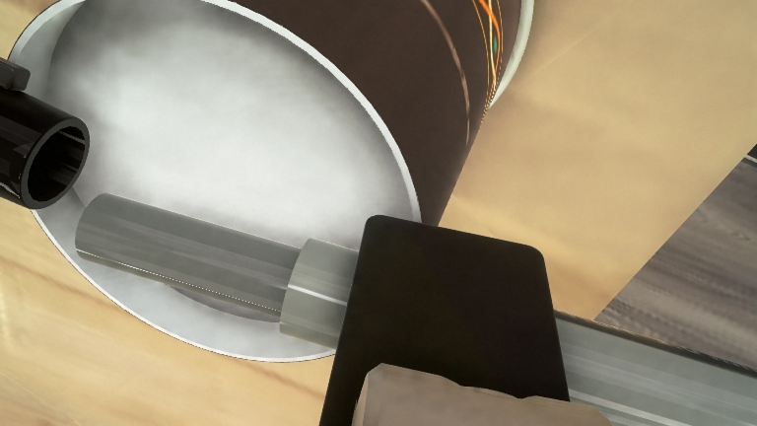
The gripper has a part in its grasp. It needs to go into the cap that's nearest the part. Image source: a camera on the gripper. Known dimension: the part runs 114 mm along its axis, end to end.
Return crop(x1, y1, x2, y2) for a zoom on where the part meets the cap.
crop(0, 46, 380, 426)
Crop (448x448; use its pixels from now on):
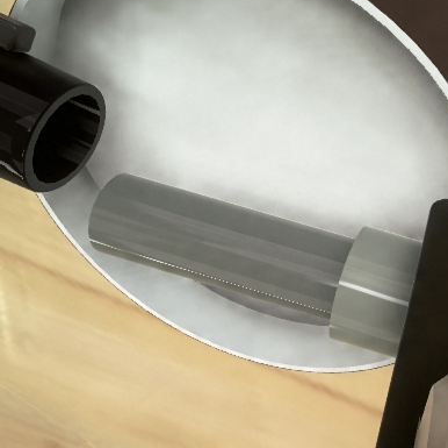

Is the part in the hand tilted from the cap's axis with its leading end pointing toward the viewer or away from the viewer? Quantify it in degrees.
7 deg away

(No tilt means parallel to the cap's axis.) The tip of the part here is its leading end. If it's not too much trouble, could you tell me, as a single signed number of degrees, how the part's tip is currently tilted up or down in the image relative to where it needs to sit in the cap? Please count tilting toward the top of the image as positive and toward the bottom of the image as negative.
-7°

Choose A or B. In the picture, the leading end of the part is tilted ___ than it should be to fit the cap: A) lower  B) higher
A

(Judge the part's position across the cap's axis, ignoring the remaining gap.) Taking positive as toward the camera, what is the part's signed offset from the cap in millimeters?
-2.3 mm

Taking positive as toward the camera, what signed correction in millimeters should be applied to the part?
+2.3 mm

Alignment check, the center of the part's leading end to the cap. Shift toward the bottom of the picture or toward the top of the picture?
up

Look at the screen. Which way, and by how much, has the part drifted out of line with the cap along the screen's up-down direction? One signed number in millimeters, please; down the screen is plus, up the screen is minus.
+5.0 mm
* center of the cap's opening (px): (68, 139)
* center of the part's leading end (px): (116, 212)
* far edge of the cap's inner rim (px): (89, 150)
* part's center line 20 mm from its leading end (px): (290, 263)
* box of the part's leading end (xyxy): [88, 173, 140, 251]
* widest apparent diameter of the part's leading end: 83 px
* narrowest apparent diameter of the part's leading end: 44 px
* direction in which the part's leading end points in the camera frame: [-0.96, -0.27, 0.06]
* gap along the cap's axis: 7.2 mm
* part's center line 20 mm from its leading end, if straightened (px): (285, 286)
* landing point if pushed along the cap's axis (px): (54, 185)
